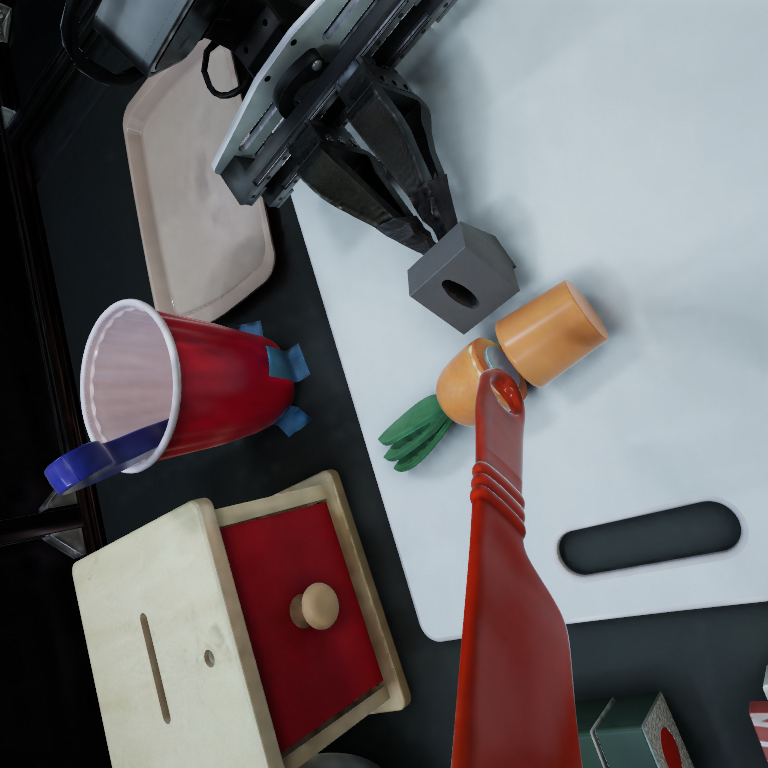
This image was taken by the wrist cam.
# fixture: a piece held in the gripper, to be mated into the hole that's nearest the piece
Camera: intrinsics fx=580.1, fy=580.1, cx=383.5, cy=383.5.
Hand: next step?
Tilt the piece's back end 6.1° right and 15.2° to the far side, pivoting on its leading end. Move the piece 9.8 mm left and 9.6 mm to the far side. Then guide it straight in.
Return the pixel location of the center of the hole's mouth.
[460, 294]
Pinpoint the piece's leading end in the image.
[500, 377]
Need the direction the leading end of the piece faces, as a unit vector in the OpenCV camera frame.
[0.15, -0.54, 0.83]
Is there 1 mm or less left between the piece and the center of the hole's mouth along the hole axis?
no
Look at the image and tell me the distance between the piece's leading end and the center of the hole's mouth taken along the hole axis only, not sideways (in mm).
67.9 mm
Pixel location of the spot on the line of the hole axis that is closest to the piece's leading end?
[479, 398]
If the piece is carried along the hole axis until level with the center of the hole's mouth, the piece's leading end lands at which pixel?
[478, 274]
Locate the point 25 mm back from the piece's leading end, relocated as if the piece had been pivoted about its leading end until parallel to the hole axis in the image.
[512, 427]
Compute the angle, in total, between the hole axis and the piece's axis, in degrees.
16.3°
